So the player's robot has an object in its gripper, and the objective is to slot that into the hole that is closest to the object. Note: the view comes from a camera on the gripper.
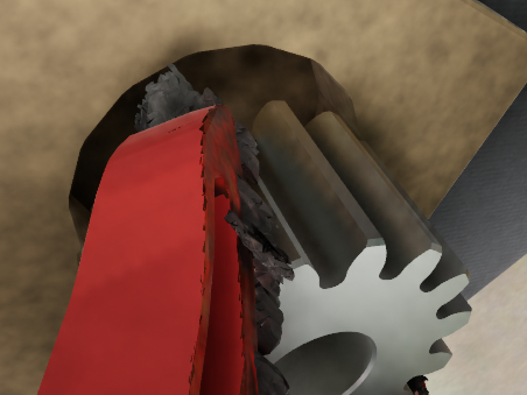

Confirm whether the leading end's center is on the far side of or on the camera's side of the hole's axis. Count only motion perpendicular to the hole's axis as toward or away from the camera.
far side
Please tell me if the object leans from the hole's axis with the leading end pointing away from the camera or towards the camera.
towards
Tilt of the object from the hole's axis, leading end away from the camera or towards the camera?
towards
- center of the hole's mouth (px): (226, 182)
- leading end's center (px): (236, 229)
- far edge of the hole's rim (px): (274, 270)
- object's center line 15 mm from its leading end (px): (279, 311)
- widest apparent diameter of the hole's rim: 306 px
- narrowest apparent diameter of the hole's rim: 230 px
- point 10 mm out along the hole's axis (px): (251, 226)
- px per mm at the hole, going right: 7.1
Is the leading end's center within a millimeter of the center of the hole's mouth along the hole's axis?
no
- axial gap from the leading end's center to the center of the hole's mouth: 7.0 mm
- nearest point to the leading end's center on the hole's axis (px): (243, 212)
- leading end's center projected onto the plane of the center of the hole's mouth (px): (220, 198)
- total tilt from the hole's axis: 4°
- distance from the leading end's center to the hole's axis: 2.8 mm
